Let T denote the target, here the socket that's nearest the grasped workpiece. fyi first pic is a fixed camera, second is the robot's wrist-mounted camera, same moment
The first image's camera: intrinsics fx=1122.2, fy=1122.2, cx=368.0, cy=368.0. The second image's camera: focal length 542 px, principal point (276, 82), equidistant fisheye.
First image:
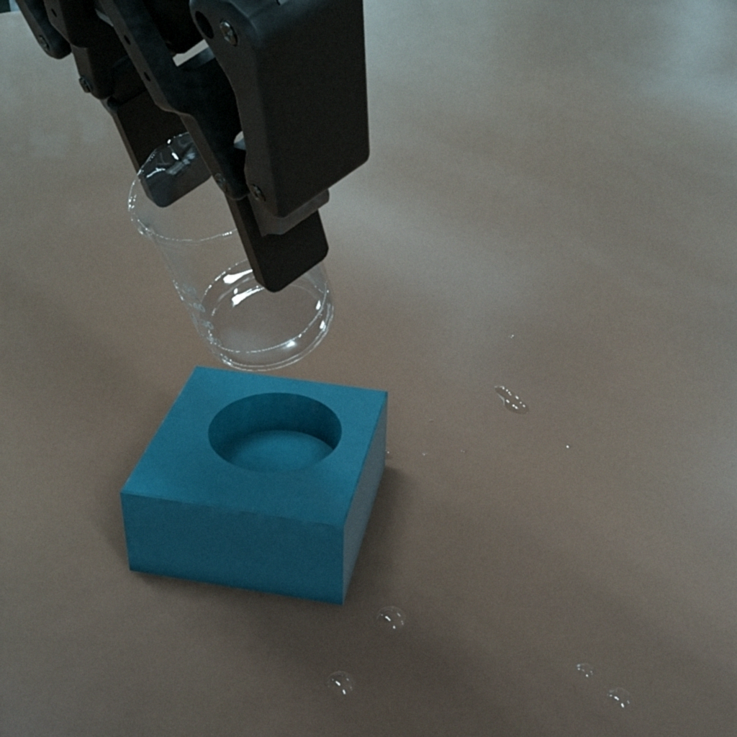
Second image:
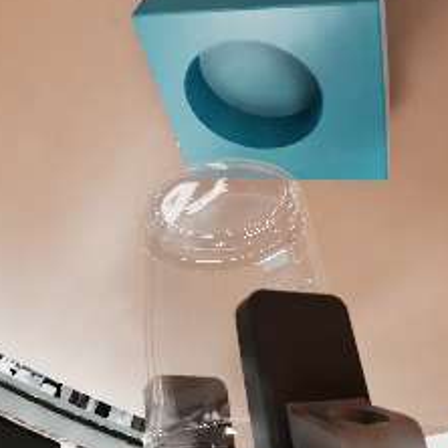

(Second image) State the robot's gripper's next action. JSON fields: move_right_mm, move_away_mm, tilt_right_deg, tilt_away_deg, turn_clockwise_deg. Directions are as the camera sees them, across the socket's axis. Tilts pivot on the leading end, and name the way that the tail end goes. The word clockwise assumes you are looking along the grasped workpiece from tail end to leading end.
{"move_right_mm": 0.0, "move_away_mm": 0.0, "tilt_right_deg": -22, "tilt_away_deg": -1, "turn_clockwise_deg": 0}
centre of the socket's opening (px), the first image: (275, 430)
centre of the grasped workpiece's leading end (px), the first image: (272, 324)
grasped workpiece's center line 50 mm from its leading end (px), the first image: (223, 208)
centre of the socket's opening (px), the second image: (252, 98)
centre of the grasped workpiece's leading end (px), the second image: (219, 200)
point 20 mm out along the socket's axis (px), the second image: (237, 143)
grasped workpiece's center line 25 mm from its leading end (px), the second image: (233, 287)
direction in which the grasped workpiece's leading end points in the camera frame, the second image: [-0.18, -0.71, 0.68]
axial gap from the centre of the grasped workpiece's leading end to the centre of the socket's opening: 41.3 mm
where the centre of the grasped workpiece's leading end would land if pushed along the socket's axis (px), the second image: (252, 98)
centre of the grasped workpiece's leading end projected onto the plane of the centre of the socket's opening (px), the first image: (275, 430)
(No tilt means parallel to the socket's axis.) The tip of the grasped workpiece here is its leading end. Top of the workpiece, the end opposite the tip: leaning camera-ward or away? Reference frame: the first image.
Camera-ward
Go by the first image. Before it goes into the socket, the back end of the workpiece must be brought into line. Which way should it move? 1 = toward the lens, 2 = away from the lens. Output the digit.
2
